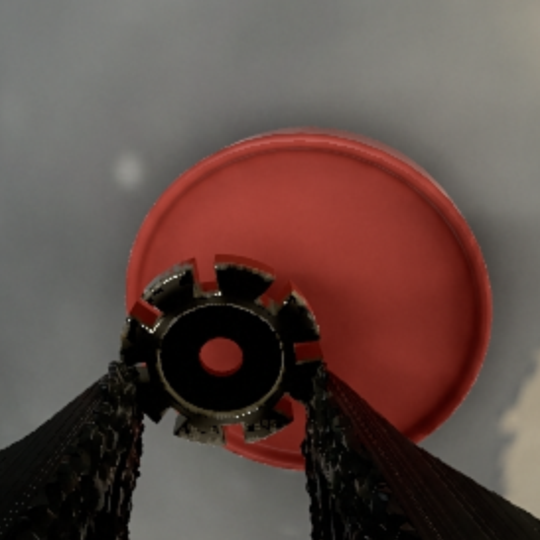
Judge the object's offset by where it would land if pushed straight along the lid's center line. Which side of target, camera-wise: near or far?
Near.

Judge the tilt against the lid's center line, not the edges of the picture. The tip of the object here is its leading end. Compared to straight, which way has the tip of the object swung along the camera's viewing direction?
Away from the camera

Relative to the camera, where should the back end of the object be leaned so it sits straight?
Away from the camera

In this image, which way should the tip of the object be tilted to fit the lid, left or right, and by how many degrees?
Right, 12 degrees

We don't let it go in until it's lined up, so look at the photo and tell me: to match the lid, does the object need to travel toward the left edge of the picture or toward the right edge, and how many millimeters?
Toward the right edge, 13.8 mm

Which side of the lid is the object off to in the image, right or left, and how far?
Left, 13.8 mm

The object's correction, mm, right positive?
13.8 mm
